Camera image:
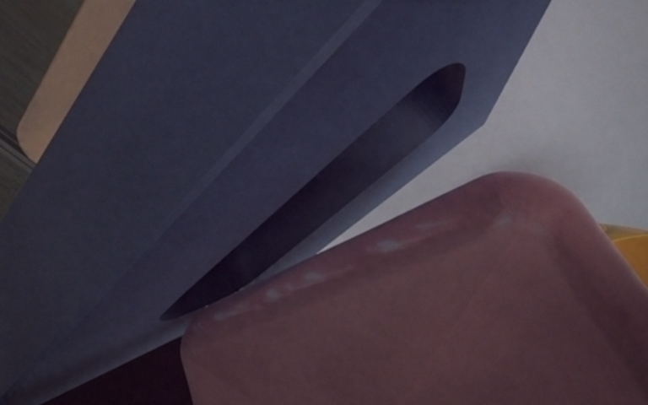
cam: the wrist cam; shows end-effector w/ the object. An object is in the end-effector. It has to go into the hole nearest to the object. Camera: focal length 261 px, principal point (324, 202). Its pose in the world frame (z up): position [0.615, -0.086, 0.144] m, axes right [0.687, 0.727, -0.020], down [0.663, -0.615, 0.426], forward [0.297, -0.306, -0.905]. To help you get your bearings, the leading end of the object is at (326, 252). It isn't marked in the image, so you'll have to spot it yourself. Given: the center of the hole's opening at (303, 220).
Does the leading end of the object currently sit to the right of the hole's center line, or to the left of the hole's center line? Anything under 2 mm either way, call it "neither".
neither

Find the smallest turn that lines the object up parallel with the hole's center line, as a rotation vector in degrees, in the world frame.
[-6, 5, 9]

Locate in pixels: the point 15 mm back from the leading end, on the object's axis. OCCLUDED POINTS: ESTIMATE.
(355, 325)

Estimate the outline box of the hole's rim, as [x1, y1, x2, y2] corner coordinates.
[159, 63, 463, 319]

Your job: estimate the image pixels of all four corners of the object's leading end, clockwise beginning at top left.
(180, 315), (515, 152), (495, 179), (246, 294)

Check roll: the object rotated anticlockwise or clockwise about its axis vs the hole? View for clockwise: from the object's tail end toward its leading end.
Anticlockwise

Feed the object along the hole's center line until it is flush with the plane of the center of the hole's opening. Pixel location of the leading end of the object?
(304, 220)

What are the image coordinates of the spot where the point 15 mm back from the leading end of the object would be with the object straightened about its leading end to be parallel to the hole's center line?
(369, 317)

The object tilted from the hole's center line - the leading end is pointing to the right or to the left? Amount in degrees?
12° right

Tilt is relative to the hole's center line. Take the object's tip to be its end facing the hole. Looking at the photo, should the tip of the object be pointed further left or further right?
It should be pointed further left.

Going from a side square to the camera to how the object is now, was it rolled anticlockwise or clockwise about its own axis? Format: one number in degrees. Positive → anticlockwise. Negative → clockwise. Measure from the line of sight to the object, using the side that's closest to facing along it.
27

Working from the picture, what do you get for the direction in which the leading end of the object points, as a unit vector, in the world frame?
[-0.76, 0.19, -0.62]

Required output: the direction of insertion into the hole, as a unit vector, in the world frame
[-0.83, 0.00, -0.56]

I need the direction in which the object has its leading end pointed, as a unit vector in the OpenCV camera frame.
[-0.37, -0.89, 0.28]
